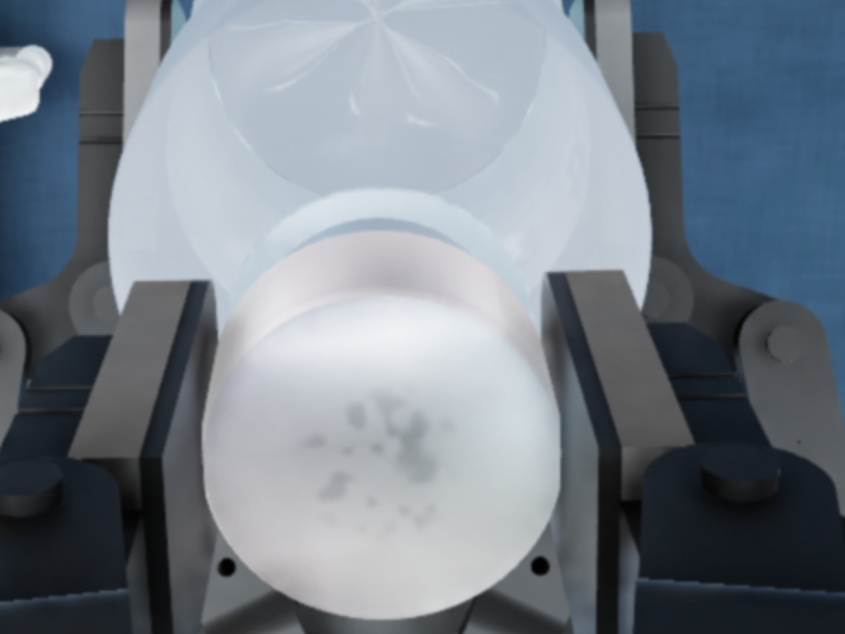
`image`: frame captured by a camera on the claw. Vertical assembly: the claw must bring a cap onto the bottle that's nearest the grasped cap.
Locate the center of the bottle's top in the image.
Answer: (379, 337)
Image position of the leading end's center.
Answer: (379, 387)
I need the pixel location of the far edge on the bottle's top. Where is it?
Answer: (380, 478)
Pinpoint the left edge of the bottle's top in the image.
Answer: (222, 338)
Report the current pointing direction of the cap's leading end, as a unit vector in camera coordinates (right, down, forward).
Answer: [0.02, -0.29, 0.96]
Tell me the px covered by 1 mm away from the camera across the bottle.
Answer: 9.3
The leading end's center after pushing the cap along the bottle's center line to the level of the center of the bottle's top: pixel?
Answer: (378, 310)
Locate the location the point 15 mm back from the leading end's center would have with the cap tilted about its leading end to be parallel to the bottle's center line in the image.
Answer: (380, 465)
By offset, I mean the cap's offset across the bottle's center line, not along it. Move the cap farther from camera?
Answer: Yes
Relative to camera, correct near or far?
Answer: Far
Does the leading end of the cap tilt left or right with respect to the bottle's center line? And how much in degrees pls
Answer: Left, 1°
